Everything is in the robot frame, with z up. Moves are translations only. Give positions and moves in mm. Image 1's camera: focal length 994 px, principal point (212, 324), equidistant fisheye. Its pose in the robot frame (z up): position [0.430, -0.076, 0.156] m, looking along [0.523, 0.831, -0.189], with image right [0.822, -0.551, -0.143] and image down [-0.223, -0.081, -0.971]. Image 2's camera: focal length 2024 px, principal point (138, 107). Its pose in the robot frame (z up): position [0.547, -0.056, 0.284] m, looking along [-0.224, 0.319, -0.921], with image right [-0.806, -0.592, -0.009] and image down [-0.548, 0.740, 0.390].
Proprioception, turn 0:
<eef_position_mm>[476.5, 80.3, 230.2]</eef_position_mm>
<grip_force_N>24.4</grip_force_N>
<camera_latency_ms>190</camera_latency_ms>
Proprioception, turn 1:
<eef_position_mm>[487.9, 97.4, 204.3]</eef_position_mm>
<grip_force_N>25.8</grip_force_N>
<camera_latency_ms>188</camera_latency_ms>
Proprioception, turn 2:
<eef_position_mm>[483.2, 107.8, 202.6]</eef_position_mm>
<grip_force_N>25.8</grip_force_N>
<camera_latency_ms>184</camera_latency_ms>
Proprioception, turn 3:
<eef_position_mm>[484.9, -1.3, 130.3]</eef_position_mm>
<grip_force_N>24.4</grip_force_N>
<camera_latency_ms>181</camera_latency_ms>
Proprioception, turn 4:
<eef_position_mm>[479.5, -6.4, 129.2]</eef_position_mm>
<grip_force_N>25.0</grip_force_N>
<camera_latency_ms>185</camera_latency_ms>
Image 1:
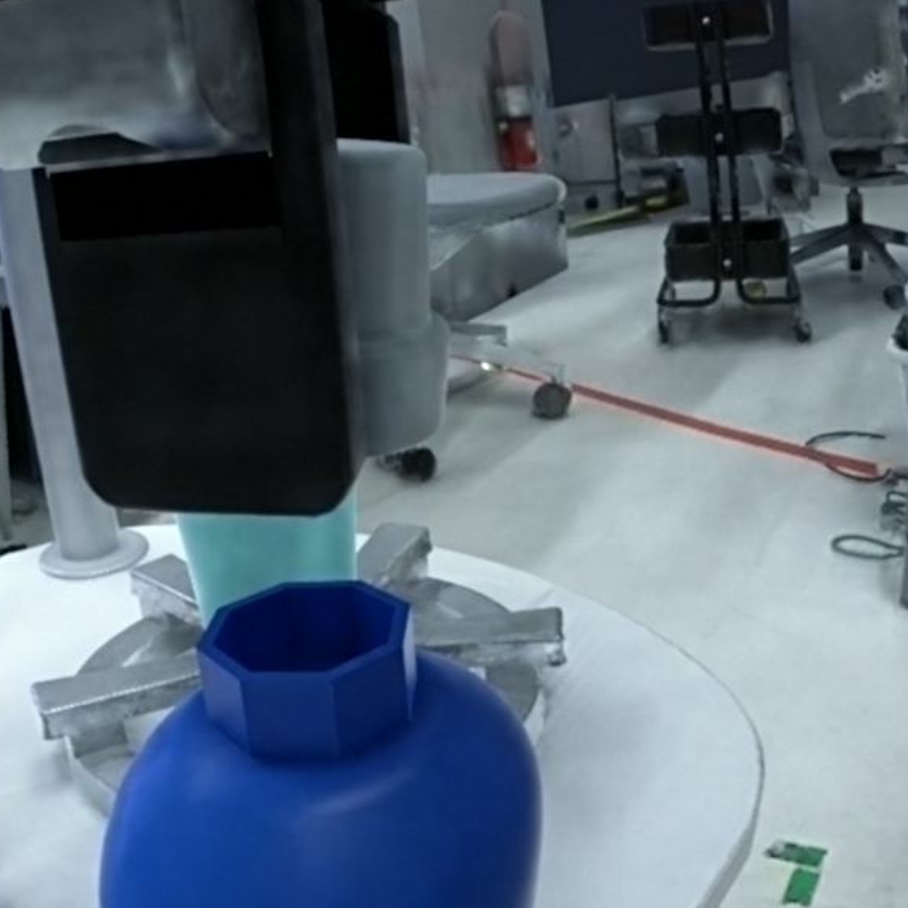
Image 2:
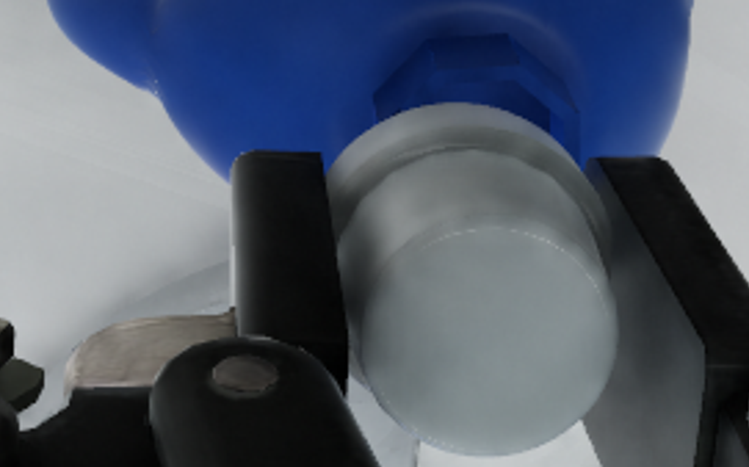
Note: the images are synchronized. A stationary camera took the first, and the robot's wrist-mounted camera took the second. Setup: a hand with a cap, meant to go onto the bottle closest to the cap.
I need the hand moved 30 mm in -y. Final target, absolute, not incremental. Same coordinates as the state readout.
[479.5, -36.4, 129.2]

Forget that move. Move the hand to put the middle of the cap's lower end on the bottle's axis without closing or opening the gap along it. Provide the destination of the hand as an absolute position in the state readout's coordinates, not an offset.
[474.9, -9.2, 129.2]

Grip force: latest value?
25.0 N
